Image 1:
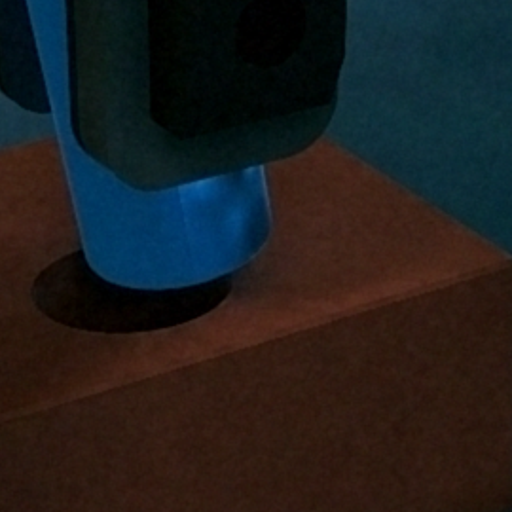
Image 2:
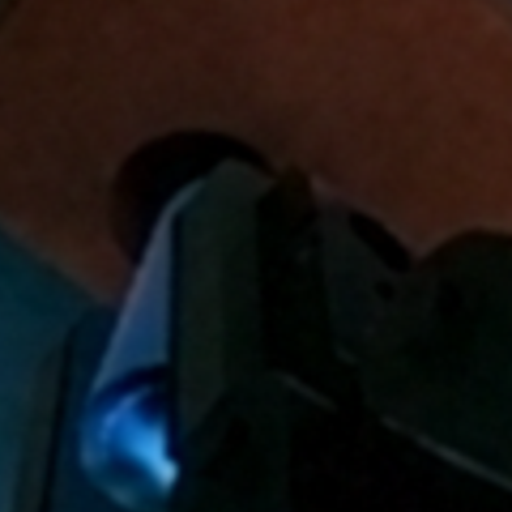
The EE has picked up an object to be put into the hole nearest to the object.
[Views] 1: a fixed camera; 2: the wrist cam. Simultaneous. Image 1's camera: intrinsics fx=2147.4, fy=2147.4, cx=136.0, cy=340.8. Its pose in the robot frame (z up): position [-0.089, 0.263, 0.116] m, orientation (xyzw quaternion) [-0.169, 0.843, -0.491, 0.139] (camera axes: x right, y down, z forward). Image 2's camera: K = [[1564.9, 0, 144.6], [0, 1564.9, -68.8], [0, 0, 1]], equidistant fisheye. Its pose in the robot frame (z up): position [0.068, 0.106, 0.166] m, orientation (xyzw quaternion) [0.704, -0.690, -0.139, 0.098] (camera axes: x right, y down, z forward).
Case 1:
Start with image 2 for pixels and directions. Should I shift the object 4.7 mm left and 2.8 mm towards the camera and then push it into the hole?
Not yet. Swing the object's rear end 6.8 degrees right and 4.2 degrees away from the camera, pivoting on its leading end. Then make that move, and slide it straight in.
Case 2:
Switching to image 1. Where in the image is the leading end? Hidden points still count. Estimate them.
[179, 240]
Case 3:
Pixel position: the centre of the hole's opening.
[131, 284]
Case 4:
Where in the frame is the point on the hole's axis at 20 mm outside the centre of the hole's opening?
[116, 79]
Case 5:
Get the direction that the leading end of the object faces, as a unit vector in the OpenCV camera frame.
[0.18, 0.82, 0.54]
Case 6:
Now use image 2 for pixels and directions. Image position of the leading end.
[241, 249]
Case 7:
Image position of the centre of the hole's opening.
[196, 210]
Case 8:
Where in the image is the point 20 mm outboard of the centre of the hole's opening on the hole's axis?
[189, 318]
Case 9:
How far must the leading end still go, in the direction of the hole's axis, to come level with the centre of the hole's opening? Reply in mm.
2.7 mm
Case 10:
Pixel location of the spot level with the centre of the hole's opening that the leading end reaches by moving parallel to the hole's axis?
[241, 236]
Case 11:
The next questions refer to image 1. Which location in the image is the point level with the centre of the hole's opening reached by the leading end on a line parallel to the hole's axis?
[180, 266]
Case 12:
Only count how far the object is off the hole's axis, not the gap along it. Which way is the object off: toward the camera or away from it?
Away from the camera, 3.0 mm.
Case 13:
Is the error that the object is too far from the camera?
Yes
